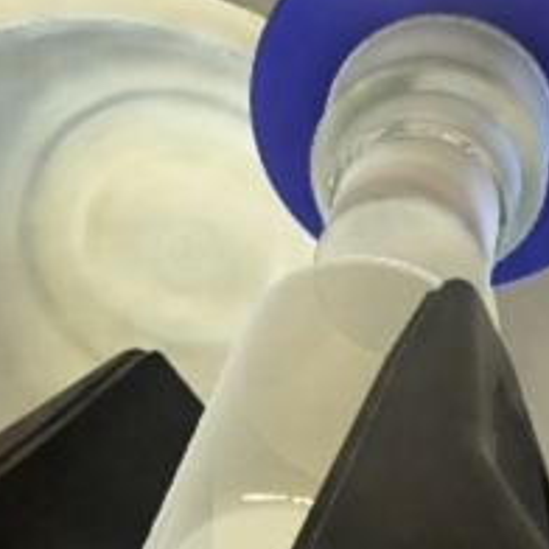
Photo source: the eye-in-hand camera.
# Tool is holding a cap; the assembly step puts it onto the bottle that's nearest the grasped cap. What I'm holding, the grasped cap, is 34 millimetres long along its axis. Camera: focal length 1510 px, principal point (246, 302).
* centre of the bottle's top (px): (398, 281)
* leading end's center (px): (365, 376)
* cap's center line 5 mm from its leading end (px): (357, 406)
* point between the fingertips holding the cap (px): (306, 352)
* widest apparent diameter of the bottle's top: 180 px
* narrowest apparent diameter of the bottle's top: 160 px
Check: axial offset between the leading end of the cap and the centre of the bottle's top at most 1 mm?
no
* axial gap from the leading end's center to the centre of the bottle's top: 23.2 mm
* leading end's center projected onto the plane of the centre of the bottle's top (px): (396, 262)
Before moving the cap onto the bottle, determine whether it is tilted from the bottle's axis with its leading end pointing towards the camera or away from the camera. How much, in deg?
0°
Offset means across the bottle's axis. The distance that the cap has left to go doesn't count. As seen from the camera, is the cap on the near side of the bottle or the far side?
near
